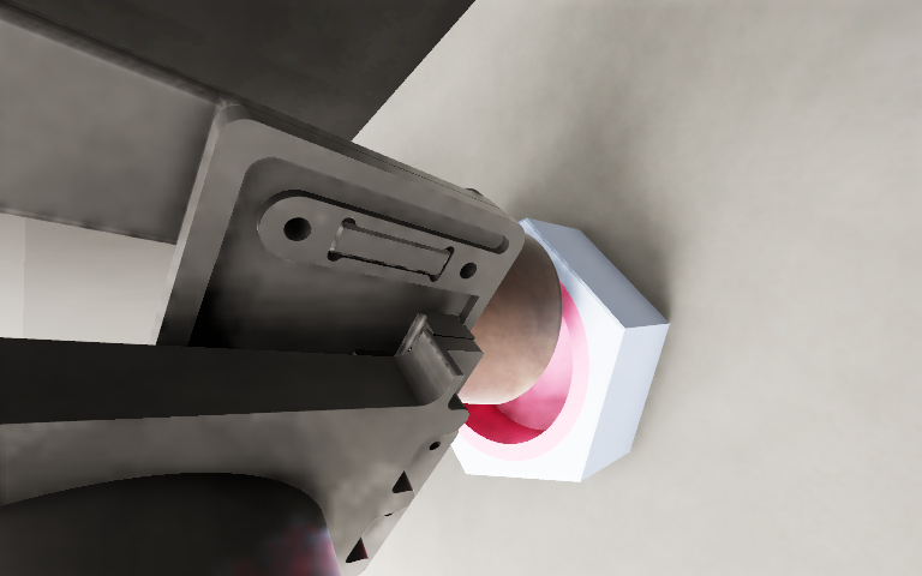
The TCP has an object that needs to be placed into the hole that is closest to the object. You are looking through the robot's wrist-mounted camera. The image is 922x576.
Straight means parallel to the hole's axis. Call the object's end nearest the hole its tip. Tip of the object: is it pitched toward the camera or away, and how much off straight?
Toward, 4°
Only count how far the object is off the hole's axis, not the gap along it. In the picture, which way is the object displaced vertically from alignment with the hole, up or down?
Up
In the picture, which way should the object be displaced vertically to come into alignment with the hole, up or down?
Down
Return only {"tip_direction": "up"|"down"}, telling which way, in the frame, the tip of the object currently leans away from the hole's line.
{"tip_direction": "down"}
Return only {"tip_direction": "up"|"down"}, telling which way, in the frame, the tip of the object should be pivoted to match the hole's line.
{"tip_direction": "up"}
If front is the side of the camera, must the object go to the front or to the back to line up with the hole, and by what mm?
To the back, 8.6 mm.
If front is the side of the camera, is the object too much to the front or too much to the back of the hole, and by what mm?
Too much to the front, 8.6 mm.
